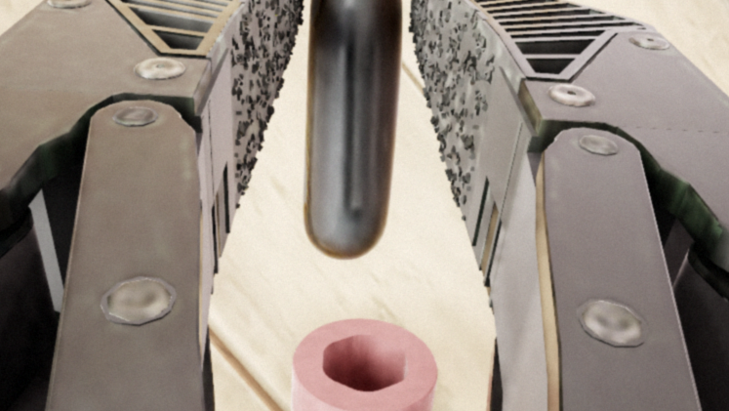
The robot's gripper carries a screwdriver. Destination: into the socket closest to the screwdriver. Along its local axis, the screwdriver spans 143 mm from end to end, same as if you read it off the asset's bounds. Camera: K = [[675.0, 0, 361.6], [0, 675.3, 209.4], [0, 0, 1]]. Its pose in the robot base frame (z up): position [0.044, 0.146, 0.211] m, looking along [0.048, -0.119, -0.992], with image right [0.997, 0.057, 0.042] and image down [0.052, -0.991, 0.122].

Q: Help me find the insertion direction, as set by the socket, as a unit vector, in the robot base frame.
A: [0.00, -0.94, -0.35]
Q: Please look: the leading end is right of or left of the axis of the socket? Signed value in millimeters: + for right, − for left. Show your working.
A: Leading end at [342, 256], socket at [365, 361]
Gap along the axis ≈ 30.1 mm
Pushed straight in, it lands at [335, 360]
Its miss has a component of 29.6 px left
Scale that way ≈ 4.03 px/mm
Offset = 29.6 / 4.03 = 7.3 mm
Final answer: -7.3
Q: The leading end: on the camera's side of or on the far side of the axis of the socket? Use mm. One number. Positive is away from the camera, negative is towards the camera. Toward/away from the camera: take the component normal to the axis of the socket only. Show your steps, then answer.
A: Leading end at [342, 256], socket at [365, 361]
Gap along the axis ≈ 30.1 mm
Pushed straight in, it lands at [335, 360]
Its miss has a component of 1.1 px towards the camera
Scale that way ≈ 2.64 px/mm
Offset = 1.1 / 2.64 = 0.4 mm
Final answer: -0.4
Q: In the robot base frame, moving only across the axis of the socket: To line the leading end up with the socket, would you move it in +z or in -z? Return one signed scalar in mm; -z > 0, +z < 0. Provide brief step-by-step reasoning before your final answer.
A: Move right ≈ 7.3 mm, along [1.00, -0.02, 0.05]
Move away from the camera ≈ 0.4 mm, along [0.05, 0.35, -0.94]
z: 7.3 × 0.05 + 0.4 × -0.94 = 0.0 mm
Final answer: 0.0
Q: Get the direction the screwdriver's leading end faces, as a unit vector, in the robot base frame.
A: [0.01, -0.98, -0.19]
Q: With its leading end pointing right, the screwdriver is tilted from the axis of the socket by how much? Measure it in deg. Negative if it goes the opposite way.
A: 1
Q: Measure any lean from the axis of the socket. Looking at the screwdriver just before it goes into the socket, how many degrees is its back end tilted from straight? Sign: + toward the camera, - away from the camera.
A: -9°
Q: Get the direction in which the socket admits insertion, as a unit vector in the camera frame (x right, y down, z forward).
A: [-0.07, 0.89, 0.46]
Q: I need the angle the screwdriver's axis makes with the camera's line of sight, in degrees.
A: 68°
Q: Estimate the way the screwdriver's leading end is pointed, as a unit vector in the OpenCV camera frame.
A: [-0.05, 0.95, 0.31]
